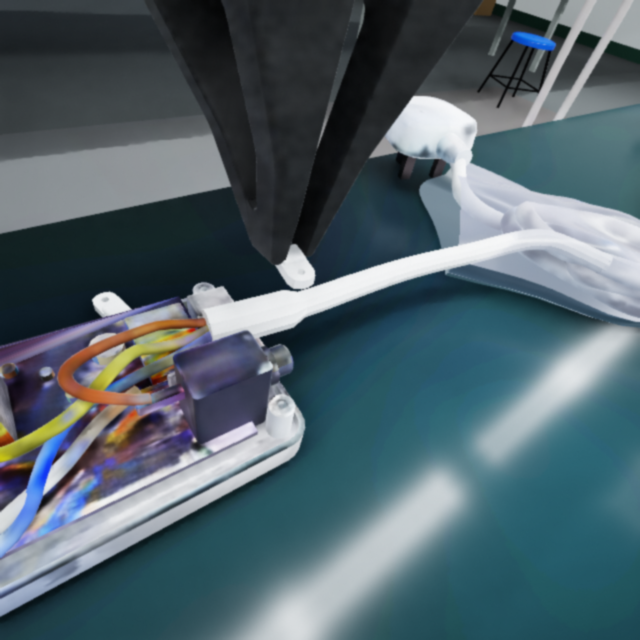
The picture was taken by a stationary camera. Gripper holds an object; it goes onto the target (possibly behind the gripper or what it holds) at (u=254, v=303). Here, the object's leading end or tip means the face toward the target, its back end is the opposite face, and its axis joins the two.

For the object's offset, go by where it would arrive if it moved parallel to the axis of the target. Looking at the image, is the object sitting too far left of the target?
No

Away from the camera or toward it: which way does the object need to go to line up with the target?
toward

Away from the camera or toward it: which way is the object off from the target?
away
